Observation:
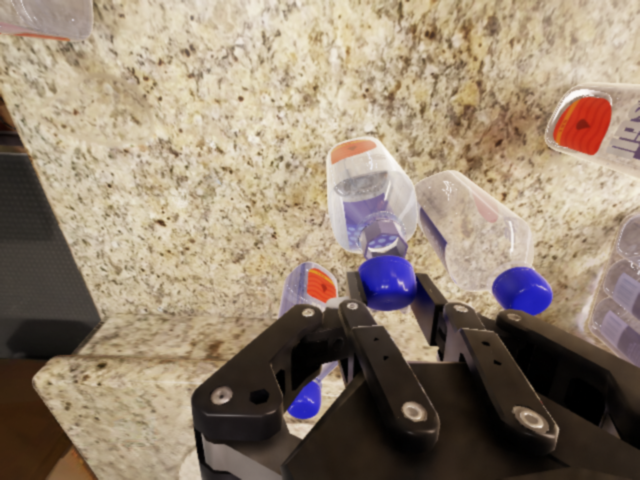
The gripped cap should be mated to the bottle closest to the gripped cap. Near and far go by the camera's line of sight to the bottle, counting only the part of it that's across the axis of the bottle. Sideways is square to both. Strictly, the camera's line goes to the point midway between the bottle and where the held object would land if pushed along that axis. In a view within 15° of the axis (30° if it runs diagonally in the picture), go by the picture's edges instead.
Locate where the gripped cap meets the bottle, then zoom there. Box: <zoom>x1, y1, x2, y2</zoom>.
<zoom>310, 210, 420, 320</zoom>
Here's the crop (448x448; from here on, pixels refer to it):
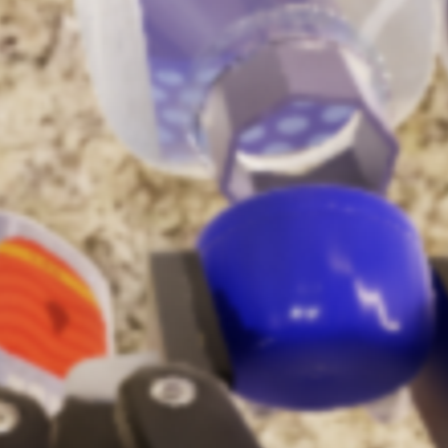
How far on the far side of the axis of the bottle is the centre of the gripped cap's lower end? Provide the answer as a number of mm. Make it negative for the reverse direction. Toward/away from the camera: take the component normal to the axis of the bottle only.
4.3
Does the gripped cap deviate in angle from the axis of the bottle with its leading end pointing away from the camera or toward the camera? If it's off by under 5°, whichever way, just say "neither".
toward
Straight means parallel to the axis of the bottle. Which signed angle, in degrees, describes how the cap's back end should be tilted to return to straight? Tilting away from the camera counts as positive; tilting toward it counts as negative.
-22°
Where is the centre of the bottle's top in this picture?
x=308, y=170
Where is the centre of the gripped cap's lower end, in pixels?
x=303, y=240
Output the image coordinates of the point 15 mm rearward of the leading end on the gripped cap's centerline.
x=314, y=337
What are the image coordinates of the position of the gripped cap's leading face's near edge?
x=275, y=184
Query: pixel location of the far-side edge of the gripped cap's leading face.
x=327, y=290
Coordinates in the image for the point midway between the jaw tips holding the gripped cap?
x=301, y=322
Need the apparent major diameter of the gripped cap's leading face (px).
225 px
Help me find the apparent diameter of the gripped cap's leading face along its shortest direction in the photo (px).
112 px
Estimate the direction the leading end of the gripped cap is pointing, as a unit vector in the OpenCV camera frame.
[0.03, -0.81, 0.59]
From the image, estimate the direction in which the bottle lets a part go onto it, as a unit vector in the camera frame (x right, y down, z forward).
[0.01, -0.50, 0.87]
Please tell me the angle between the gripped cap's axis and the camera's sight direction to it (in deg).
60°
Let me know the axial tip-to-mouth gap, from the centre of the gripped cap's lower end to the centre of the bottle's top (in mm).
10.2 mm
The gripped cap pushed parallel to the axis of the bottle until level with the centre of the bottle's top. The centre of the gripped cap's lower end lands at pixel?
x=291, y=200
